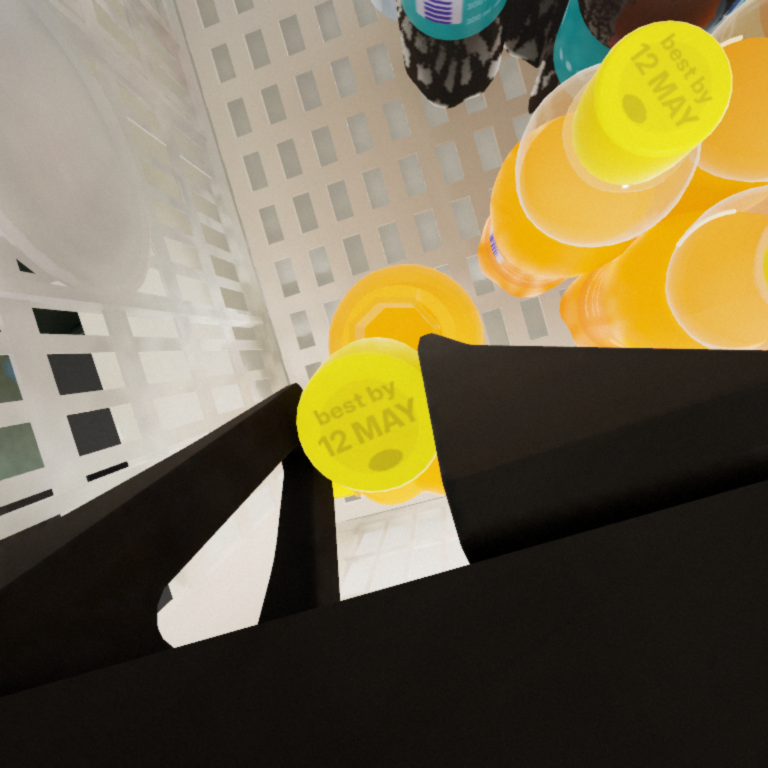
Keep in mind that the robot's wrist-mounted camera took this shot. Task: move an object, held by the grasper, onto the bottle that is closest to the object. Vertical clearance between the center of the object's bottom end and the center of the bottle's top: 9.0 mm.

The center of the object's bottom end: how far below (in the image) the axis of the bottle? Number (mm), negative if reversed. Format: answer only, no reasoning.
13

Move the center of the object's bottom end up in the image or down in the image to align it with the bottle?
Up

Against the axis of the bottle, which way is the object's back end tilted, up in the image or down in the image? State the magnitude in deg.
10° down

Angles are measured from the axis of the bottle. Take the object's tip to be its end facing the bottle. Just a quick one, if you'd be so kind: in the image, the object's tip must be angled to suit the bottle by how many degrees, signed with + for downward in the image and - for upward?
+10°

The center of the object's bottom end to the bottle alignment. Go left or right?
Right

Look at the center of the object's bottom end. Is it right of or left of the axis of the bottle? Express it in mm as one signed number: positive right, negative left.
-3

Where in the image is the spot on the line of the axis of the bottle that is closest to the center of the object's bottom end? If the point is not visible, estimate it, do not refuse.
(389, 342)

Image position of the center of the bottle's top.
(393, 342)

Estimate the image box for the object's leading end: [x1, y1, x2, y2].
[316, 336, 440, 456]

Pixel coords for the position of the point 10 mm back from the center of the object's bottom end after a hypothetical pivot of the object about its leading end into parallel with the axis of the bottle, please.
(370, 404)

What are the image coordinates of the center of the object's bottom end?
(377, 398)

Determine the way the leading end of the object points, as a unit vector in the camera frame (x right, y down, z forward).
[0.08, -0.25, 0.97]

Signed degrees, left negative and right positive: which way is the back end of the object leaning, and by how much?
+3°

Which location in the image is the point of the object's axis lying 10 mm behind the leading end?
(373, 412)

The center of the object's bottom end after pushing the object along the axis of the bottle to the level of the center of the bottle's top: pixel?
(382, 394)
